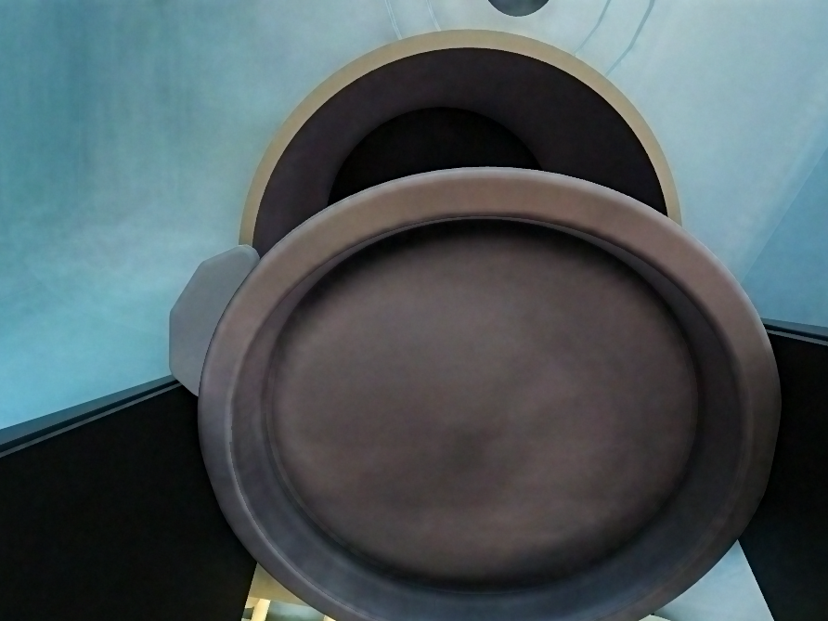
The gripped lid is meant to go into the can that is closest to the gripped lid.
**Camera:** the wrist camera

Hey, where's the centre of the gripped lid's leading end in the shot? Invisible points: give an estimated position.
(475, 435)

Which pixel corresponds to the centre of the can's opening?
(464, 295)

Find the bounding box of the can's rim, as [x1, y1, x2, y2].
[253, 48, 670, 461]

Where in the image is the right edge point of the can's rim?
(669, 237)

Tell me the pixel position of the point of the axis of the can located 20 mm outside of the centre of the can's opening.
(485, 352)

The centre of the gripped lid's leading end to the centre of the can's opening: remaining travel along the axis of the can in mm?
11.3 mm

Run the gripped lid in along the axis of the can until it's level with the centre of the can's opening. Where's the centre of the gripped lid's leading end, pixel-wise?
(466, 393)

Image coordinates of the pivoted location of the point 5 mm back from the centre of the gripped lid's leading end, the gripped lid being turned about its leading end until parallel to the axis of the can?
(480, 458)

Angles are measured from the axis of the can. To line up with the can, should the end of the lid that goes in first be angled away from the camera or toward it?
toward

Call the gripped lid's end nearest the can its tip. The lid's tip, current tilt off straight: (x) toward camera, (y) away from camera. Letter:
y

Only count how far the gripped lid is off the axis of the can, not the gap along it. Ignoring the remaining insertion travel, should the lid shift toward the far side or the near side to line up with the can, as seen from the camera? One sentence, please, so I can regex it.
It should shift toward the near side.

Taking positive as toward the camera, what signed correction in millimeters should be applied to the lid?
+15.7 mm

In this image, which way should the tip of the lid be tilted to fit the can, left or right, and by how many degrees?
Left, 5 degrees
